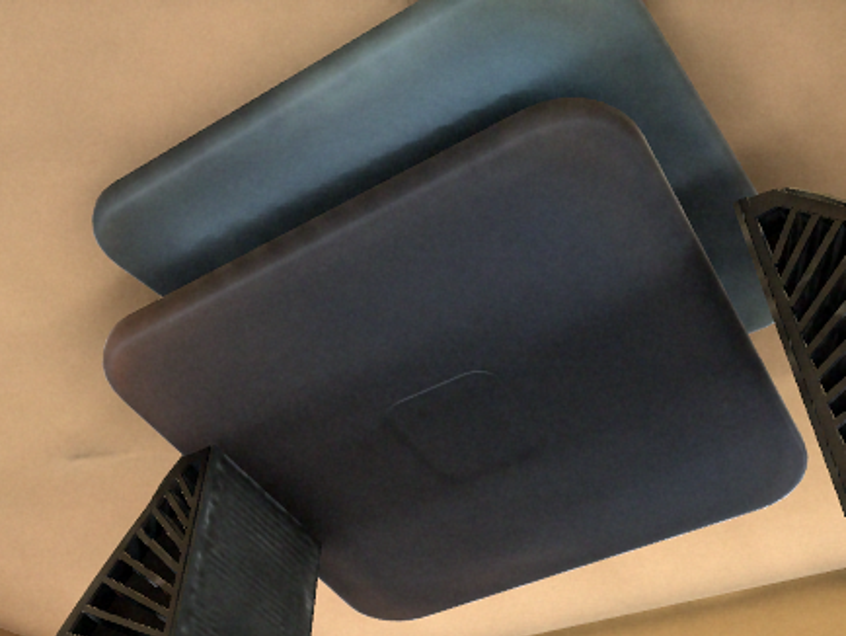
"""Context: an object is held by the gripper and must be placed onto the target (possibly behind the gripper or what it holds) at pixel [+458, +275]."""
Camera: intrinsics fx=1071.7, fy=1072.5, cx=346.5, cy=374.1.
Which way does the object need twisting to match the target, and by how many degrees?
Counterclockwise, 3°
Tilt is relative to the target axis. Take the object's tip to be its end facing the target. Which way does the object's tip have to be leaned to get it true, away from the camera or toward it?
Toward
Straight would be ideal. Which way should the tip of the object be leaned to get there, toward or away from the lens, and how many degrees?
Toward the lens, 12°
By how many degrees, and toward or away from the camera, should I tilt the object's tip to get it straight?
12 degrees, toward the camera.
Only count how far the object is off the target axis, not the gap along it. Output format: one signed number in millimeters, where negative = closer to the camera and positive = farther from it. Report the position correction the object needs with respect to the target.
-11.9
